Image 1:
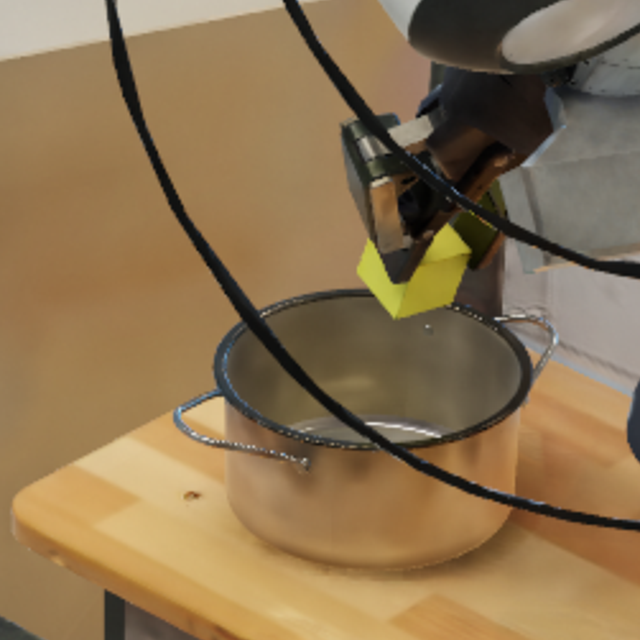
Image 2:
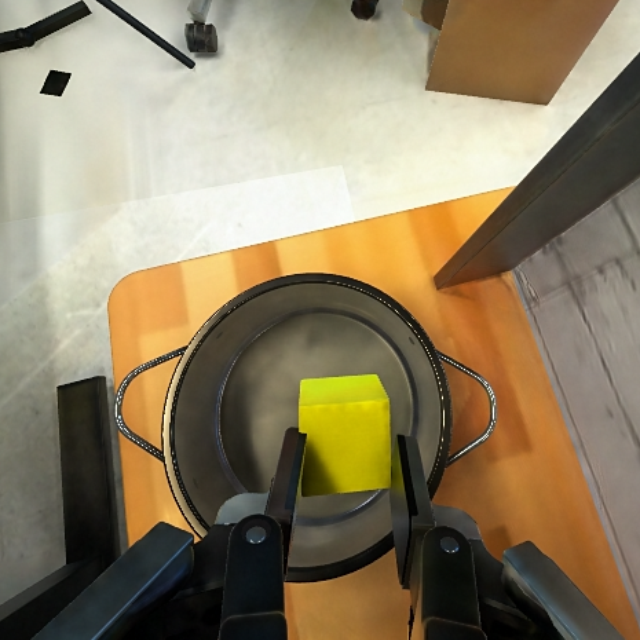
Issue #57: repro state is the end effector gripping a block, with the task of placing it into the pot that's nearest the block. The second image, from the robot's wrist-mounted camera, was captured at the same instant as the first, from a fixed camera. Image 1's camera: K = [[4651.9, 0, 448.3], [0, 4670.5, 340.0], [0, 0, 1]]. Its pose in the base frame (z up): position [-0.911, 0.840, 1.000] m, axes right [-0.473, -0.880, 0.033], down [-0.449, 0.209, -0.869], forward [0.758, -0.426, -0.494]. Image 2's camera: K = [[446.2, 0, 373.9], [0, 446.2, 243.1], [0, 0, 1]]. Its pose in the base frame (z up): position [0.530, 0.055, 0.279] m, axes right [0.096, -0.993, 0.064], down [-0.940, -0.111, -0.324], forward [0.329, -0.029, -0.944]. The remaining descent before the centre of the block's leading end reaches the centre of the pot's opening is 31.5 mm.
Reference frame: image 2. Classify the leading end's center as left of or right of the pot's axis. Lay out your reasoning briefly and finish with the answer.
Leading end at [340, 413], pot at [310, 411]
Gap along the axis ≈ 31.5 mm
Pushed straight in, it lands at [340, 411]
Its miss has a component of 30.7 px right
Scale that way ≈ 2.23 px/mm
Offset = 30.7 / 2.23 = 13.8 mm
=> right
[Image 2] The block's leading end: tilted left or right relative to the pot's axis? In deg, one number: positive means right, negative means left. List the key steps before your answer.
Leading end at [340, 413]
20 mm back along its center line: [344, 435]
If it were straight, that would be at [340, 415]
The difference has a component of 4.6 px right
At about 2.94 px/mm, that's 4.6 / 2.94 = 1.6 mm
Its tail end leans asin(1.6 / 20) = 5° that way, so its leading end points left
=> -5
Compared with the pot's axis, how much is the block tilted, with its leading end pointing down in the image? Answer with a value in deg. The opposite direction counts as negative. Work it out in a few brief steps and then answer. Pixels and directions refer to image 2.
Leading end at [340, 413]
20 mm back along its center line: [344, 435]
If it were straight, that would be at [340, 415]
The difference has a component of 20.2 px down in the image
At about 3.17 px/mm, that's 20.2 / 3.17 = 6.4 mm
Its tail end leans asin(6.4 / 20) = 19° that way, so its leading end points up in the image
=> -19
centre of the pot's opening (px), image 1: [373, 365]
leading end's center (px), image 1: [403, 288]
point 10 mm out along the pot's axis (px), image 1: [374, 343]
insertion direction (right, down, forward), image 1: [-0.03, 0.87, 0.49]
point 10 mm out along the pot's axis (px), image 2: [308, 412]
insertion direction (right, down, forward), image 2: [-0.06, 0.32, 0.94]
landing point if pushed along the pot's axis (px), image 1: [401, 356]
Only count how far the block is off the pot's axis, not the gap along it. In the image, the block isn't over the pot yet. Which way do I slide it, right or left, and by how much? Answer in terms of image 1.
Left, 11.3 mm
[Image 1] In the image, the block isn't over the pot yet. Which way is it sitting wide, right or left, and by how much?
Right, 11.3 mm
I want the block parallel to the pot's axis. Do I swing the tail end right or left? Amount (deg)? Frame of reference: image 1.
left, 14°
